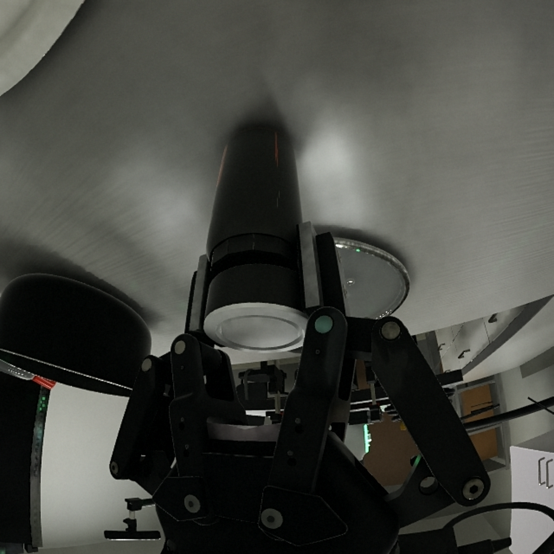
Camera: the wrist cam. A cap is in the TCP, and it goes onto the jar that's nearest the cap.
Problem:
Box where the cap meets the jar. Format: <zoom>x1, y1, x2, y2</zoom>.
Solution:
<zoom>170, 160, 380, 370</zoom>
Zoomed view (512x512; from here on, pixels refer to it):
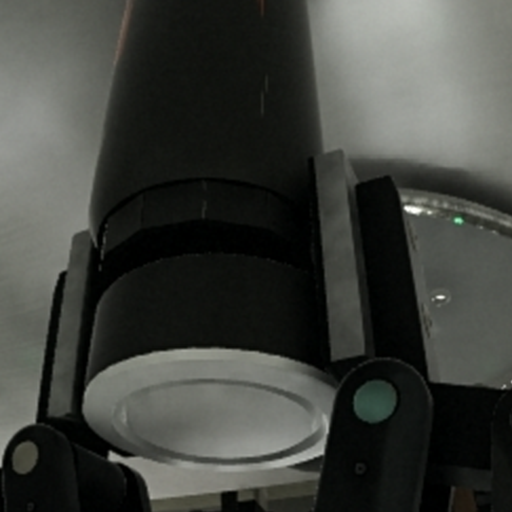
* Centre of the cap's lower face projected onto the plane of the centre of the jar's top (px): (223, 302)
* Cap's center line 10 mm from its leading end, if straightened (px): (223, 387)
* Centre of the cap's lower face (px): (223, 330)
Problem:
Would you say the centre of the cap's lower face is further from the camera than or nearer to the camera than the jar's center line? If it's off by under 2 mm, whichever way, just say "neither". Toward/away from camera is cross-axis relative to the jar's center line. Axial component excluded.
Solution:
Further
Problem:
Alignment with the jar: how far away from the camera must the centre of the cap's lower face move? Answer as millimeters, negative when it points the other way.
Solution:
-5.0
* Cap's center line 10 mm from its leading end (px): (220, 386)
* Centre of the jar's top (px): (208, 286)
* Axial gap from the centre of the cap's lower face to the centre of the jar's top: 5.3 mm
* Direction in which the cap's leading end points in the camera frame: [0.01, -0.82, 0.57]
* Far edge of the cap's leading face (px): (221, 387)
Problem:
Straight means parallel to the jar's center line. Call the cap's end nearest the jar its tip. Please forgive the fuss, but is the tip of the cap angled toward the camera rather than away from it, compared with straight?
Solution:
No
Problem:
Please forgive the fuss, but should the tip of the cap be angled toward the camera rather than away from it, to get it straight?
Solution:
Yes
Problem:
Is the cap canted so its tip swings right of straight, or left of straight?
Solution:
Right
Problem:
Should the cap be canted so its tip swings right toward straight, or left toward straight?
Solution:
Left
